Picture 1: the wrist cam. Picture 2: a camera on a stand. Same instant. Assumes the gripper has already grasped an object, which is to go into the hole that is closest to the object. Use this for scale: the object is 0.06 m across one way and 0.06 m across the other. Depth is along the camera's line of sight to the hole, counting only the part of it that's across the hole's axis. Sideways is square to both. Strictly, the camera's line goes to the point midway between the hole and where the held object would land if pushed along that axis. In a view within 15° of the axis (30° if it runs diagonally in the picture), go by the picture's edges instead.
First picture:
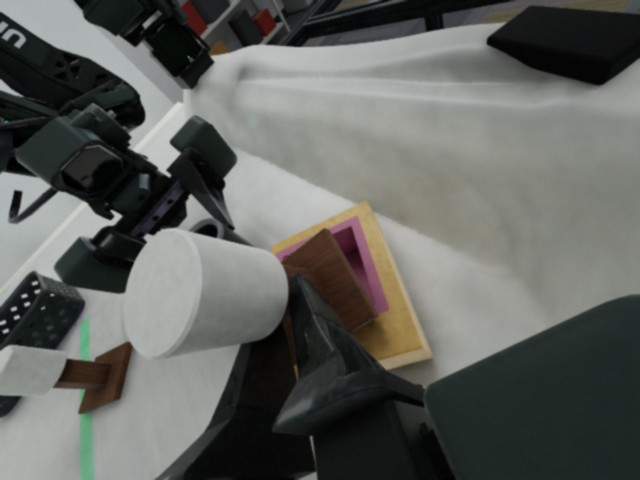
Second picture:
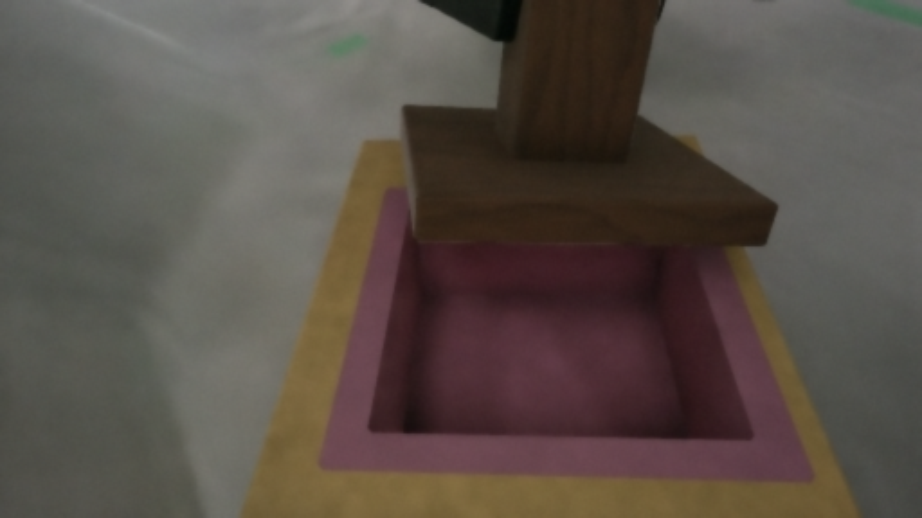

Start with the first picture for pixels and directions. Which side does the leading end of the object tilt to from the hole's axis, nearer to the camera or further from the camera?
further
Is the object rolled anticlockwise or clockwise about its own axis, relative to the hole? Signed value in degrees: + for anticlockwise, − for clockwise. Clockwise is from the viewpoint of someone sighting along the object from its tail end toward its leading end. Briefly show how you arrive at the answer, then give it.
Across its leading end, its midline runs from (296, 256) to (337, 341)
Matched to the hole, that would run from (302, 252) to (329, 344)
So it's rolled about 10° anticlockwise
Answer: 10
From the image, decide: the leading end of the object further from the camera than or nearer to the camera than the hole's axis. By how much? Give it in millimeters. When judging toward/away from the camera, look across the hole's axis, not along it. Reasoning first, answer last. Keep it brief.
The first picture: leading end at (314, 295), hole at (322, 276)
The second picture: leading end at (551, 182), hole at (547, 297)
Let g be the gap along the axis, d the offset away from the first picture's camera, and s the offset downward in the first picture
s ≈ 12.7 mm
In the first picture it looks -3.7 mm out along the axis: 0.59 g + 0.81 d - 0.05 s = -3.7
In the second picture it looks 23.6 mm out along the axis: 0.7 g - 0.52 d + 0.5 s = 23.6
Solving: g = 14.2 mm, d = -14.1 mm
Answer: nearer, 14.1 mm
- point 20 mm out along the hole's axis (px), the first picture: (307, 265)
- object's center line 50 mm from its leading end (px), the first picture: (259, 293)
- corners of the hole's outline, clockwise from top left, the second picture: (410, 204), (675, 202), (755, 440), (366, 432)
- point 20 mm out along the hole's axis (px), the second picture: (552, 219)
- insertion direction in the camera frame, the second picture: [0.05, 0.74, 0.67]
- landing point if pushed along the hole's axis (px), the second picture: (548, 236)
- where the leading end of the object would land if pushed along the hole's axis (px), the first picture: (325, 302)
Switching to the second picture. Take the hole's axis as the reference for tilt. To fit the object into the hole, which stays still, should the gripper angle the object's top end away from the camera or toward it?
Angle the top end 16 degrees toward the camera.
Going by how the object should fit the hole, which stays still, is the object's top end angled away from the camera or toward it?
The top end is angled 16 degrees away from the camera.
